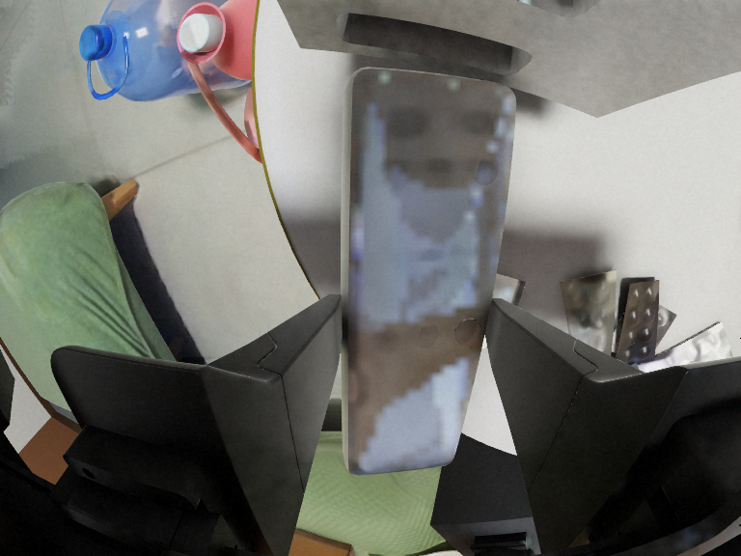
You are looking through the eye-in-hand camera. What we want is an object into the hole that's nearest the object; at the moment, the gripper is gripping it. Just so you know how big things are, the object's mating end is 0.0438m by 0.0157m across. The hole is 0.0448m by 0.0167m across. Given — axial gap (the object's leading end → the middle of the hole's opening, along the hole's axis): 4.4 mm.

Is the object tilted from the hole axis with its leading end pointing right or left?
left

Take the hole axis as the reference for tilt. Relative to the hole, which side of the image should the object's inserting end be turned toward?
Right

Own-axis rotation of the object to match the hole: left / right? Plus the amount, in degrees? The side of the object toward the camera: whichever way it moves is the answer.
left, 11°

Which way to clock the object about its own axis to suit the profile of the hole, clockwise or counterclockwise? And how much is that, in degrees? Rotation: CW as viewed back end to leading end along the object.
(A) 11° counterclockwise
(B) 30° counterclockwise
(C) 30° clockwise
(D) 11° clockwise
A

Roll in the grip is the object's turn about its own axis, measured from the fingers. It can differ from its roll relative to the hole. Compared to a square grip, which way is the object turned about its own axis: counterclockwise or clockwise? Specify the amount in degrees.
clockwise, 11°

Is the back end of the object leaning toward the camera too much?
No

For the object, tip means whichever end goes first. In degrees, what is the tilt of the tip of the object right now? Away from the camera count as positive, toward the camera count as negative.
-13°

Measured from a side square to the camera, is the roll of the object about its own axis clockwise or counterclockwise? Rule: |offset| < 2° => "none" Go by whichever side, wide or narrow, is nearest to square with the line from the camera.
clockwise

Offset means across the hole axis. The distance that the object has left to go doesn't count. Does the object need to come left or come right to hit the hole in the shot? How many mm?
Left, 1.2 mm

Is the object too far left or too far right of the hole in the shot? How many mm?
Right, 1.2 mm

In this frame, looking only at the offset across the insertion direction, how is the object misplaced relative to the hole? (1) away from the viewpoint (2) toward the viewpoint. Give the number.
1
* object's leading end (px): (432, 75)
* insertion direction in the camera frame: [0.17, -0.97, -0.18]
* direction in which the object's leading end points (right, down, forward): [0.04, -0.92, -0.39]
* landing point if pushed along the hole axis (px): (435, 60)
